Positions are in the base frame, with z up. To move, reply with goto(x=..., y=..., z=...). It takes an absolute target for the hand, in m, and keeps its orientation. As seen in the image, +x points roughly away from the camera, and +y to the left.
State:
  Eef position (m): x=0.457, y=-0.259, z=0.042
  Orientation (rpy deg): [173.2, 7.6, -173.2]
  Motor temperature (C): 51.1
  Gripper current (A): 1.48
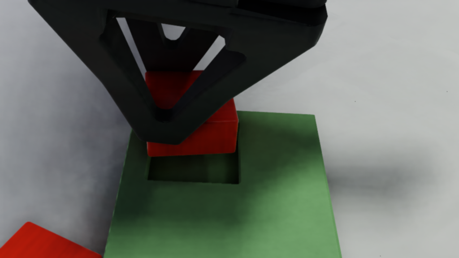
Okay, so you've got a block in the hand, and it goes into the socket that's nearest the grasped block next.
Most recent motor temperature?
51.1 C
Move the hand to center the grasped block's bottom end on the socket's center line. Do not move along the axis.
goto(x=0.450, y=-0.263, z=0.042)
